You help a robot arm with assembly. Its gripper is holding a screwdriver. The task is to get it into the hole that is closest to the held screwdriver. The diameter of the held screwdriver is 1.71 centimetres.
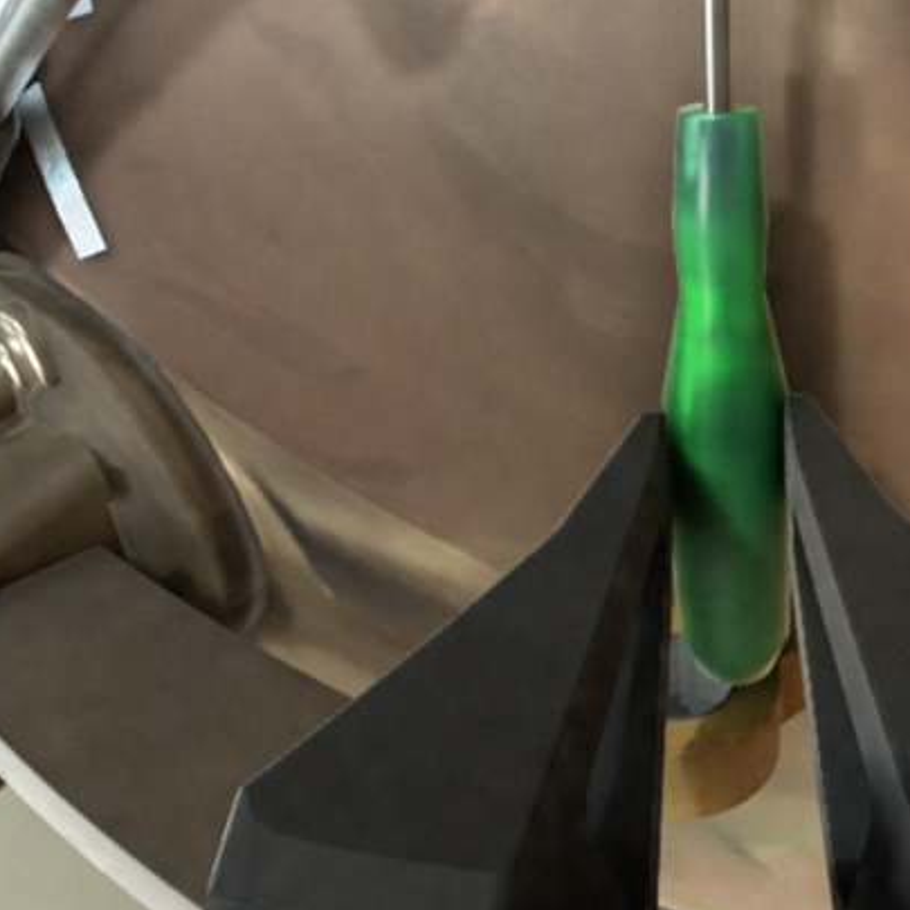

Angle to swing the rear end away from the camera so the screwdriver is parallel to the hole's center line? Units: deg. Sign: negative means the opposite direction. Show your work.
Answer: If it were straight, the screwdriver would be seen about 41° from end-on
It's seen about 41° from end-on
Its rear end leans 41 - 41 = 0°
Answer: 0

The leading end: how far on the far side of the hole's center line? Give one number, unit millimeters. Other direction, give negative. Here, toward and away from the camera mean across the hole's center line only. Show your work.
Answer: Leading end at (736, 660), hole at (677, 675)
Gap along the axis ≈ 1.3 mm
Pushed straight in, it lands at (736, 665)
Its miss has a component of 8.5 px farther from the camera
Scale that way ≈ 4.46 px/mm
Offset = 8.5 / 4.46 = 1.9 mm
Answer: 1.9

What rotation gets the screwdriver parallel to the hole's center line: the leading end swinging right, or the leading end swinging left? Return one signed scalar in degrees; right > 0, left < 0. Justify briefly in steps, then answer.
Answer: Leading end at (736, 660)
50 mm back along its center line: (726, 412)
If it were straight, that would be at (733, 412)
The difference has a component of 6.7 px left
At about 7.61 px/mm, that's 6.7 / 7.61 = 0.9 mm
Its rear end leans asin(0.9 / 50) = 1° that way, so its leading end points right
Answer: -1
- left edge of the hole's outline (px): (621, 675)
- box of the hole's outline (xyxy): [622, 637, 732, 716]
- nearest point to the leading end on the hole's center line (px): (677, 670)
